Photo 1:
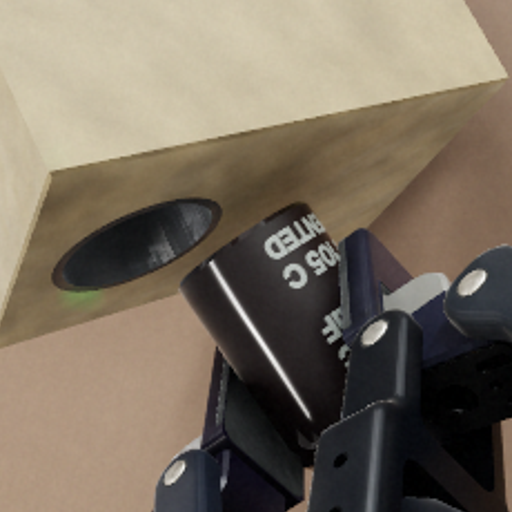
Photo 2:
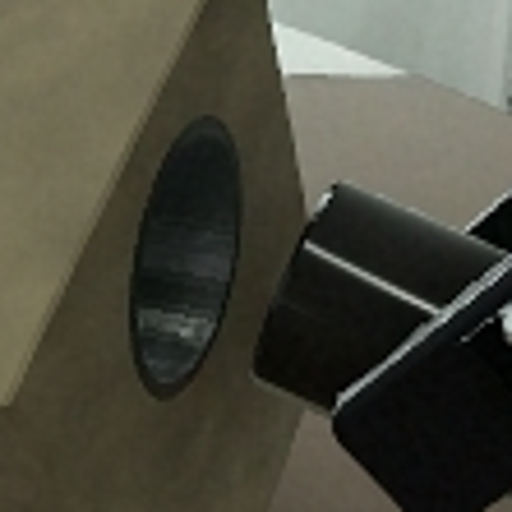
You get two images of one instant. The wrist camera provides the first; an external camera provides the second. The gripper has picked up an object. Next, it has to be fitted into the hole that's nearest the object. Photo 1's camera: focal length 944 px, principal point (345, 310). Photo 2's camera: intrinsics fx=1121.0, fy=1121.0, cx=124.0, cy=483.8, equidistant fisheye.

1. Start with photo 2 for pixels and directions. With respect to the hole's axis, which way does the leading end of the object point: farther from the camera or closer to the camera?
closer
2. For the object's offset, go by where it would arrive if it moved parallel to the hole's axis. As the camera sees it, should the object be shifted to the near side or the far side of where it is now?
the near side
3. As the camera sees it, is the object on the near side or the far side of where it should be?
the far side
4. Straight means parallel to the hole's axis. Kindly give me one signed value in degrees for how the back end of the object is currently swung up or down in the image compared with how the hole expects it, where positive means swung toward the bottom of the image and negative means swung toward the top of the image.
+12°
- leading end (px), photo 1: (240, 243)
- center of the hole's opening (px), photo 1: (139, 246)
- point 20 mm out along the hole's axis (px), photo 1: (182, 337)
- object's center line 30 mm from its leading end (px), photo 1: (328, 370)
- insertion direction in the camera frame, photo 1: [-0.45, -0.87, 0.19]
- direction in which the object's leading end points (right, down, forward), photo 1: [-0.57, -0.82, -0.03]
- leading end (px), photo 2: (295, 280)
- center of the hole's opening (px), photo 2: (191, 259)
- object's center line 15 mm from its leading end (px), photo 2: (397, 326)
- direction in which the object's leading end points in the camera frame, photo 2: [-0.89, -0.42, 0.19]
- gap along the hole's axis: 8.5 mm
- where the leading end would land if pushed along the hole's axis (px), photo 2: (236, 269)
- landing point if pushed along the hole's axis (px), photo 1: (222, 205)
